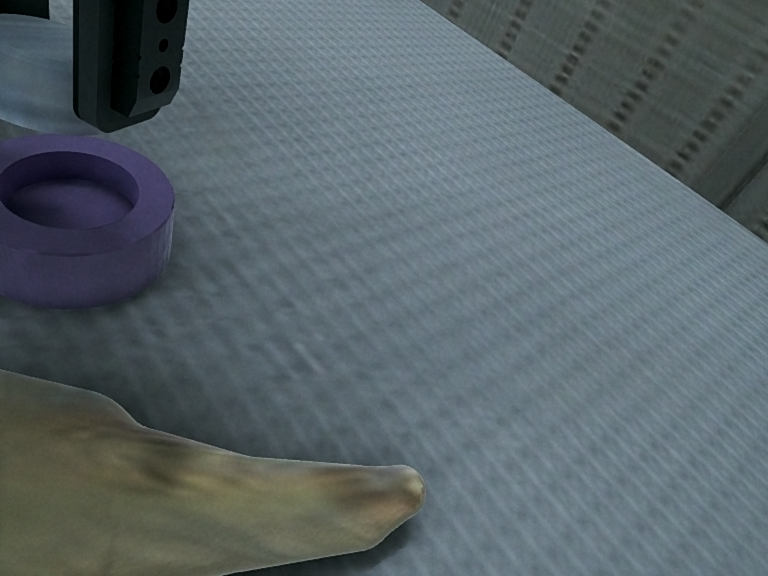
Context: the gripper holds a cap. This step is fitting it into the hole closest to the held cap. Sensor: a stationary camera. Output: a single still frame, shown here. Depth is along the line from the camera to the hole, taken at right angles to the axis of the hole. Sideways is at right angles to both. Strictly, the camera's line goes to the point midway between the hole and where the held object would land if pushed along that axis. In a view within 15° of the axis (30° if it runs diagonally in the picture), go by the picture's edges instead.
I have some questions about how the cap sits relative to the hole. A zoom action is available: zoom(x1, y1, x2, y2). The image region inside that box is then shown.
zoom(0, 0, 300, 300)
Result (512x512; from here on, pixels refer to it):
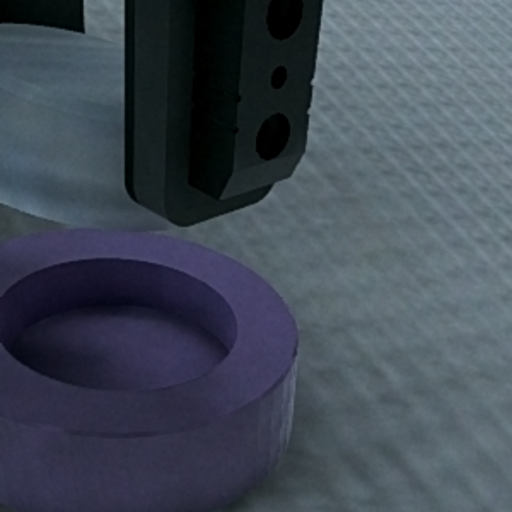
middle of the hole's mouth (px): (121, 320)
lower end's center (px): (85, 182)
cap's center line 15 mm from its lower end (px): (93, 78)
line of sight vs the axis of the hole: 52°
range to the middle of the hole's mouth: 18.5 cm
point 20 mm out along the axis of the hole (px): (114, 213)
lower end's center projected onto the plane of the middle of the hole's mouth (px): (97, 318)

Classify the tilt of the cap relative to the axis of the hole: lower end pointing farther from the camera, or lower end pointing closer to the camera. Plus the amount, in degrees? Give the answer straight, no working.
closer, 9°

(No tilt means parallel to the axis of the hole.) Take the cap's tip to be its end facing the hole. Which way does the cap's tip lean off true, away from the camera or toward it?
Toward

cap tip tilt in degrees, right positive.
-8
